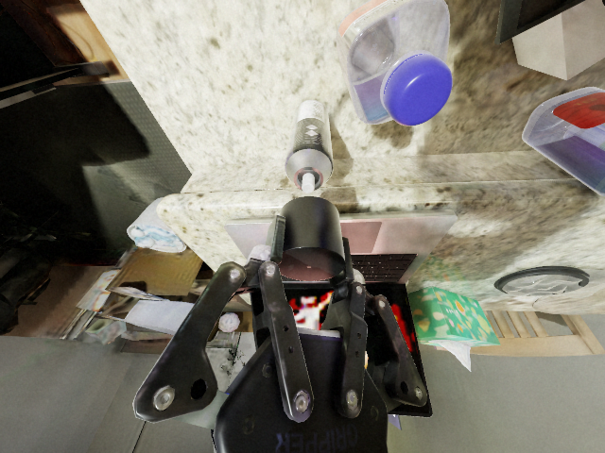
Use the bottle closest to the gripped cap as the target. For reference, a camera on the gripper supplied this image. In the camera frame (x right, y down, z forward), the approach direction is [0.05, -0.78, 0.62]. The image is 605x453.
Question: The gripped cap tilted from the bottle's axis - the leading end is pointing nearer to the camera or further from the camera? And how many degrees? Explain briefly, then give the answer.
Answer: Leading end at [309, 218]
30 mm back along its center line: [309, 247]
If it were straight, that would be at [308, 247]
The difference has a component of 0.3 px nearer to the camera
At about 0.7 px/mm, that's 0.3 / 0.7 = 0.4 mm
Its rear end leans asin(0.4 / 30) = 1° that way, so its leading end points further from the camera
=> Further, 1°

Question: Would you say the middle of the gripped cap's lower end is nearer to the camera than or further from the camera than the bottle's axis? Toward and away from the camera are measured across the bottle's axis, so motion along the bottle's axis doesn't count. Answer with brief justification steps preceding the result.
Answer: Leading end at [309, 218], bottle at [308, 189]
Gap along the axis ≈ 30.8 mm
Pushed straight on, it lands at [309, 194]
Its miss has a component of 5.4 px further from the camera
Scale that way ≈ 0.8 px/mm
Offset = 5.4 / 0.8 = 6.8 mm
=> Further

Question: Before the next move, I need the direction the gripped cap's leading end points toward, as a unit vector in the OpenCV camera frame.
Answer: [0.02, -0.77, 0.63]

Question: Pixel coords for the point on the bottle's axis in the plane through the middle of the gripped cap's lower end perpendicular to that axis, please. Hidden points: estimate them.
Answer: [307, 213]
